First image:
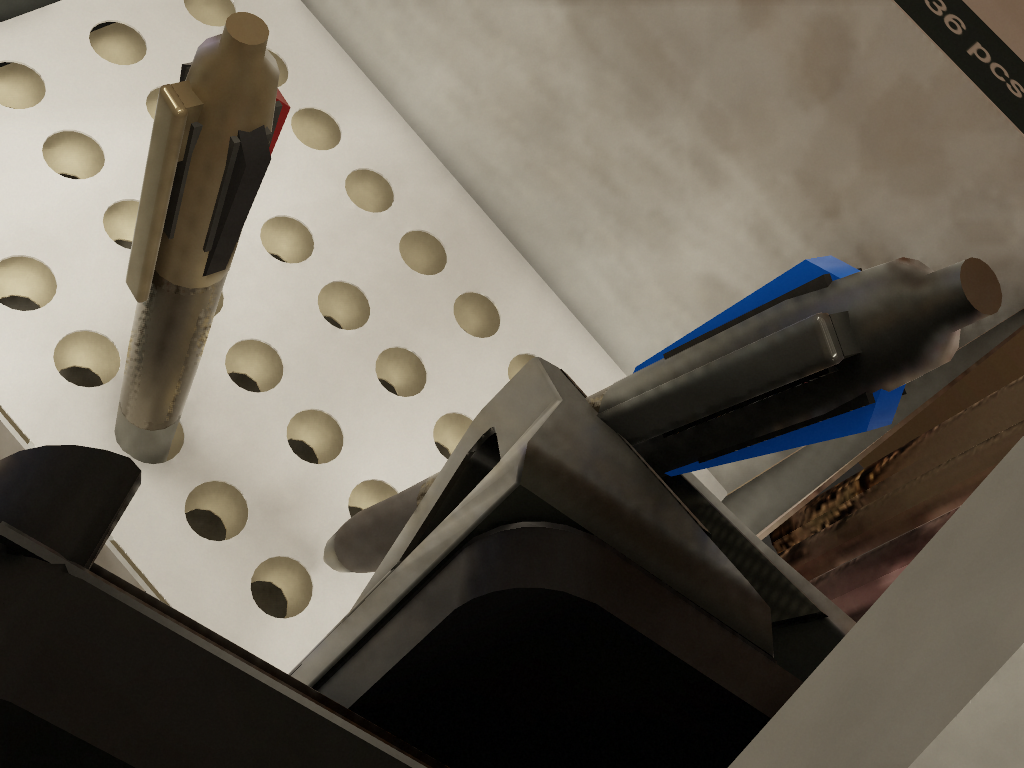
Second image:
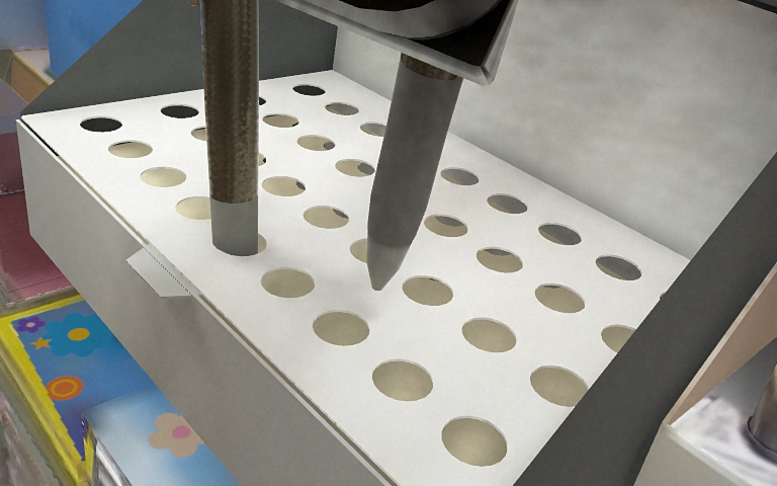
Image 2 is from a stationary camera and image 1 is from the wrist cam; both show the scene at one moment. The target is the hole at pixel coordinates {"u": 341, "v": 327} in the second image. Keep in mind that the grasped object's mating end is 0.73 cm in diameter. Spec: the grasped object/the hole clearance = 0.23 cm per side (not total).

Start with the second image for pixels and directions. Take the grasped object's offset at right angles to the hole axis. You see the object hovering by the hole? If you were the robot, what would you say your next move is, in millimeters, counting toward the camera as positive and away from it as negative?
+3.6 mm

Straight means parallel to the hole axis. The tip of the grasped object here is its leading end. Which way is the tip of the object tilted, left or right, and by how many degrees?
Left, 3.5 degrees

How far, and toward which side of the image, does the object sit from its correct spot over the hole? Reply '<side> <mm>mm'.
right 6.1mm

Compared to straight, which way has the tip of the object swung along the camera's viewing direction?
Away from the camera

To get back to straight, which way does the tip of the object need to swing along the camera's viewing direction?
Toward the camera

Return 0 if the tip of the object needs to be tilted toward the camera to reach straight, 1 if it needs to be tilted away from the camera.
0
